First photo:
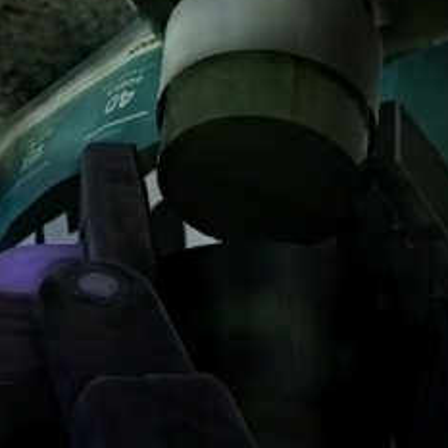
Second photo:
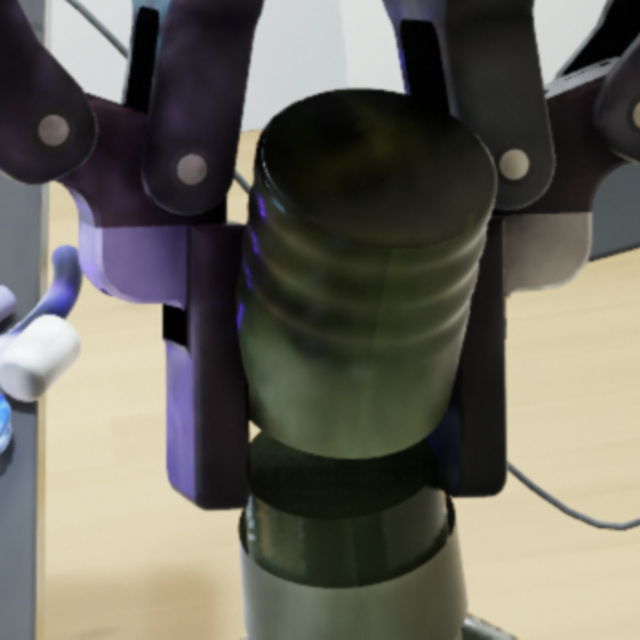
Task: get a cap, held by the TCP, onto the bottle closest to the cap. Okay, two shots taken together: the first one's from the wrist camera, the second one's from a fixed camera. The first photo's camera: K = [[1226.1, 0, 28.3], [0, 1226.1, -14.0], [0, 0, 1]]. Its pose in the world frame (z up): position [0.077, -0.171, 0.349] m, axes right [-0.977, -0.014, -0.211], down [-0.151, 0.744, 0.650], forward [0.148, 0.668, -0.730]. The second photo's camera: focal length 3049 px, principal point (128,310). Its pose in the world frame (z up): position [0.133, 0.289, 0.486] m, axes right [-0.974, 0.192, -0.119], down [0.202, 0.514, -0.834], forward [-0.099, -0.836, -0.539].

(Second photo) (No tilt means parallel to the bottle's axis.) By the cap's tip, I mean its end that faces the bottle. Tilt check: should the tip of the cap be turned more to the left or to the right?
right
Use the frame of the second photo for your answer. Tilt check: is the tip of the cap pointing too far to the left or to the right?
left
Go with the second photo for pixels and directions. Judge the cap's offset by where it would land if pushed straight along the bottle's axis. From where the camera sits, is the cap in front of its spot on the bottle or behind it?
in front
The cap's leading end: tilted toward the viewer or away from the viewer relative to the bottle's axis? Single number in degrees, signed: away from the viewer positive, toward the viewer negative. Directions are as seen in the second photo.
11
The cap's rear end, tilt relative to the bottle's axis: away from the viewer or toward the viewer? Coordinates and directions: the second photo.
toward
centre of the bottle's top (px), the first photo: (258,186)
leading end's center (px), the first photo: (249,291)
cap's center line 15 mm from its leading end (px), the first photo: (256,413)
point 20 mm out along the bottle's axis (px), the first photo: (246,313)
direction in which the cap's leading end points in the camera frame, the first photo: [0.05, -0.81, 0.58]
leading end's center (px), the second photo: (337,375)
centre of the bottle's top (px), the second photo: (340,459)
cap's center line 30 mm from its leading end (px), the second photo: (368,208)
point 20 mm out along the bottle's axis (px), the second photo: (327,337)
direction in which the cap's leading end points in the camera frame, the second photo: [-0.09, 0.72, 0.69]
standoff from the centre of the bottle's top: 15.2 mm
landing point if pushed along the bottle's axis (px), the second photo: (346,467)
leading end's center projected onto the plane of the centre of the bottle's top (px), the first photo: (258,197)
